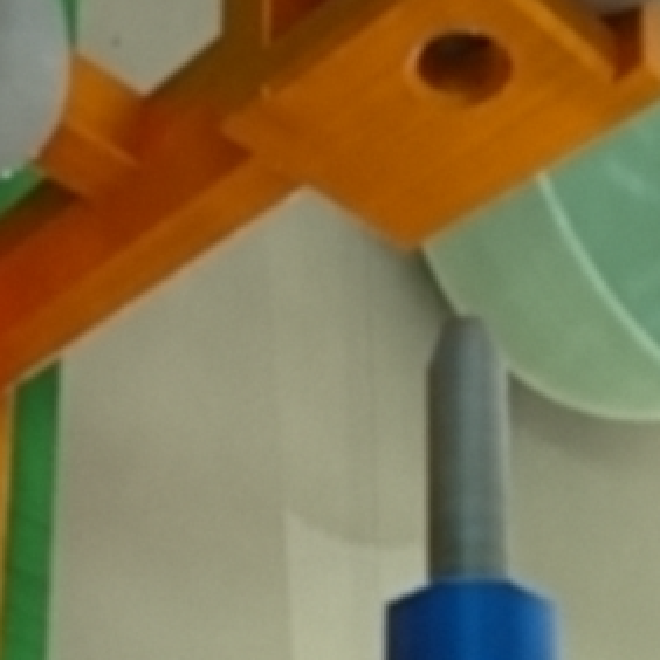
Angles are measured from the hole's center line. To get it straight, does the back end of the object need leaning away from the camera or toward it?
Away from the camera
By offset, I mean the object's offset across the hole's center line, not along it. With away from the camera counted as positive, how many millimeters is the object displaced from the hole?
5 mm
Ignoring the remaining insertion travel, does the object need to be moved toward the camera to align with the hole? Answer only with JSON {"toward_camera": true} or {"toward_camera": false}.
{"toward_camera": true}
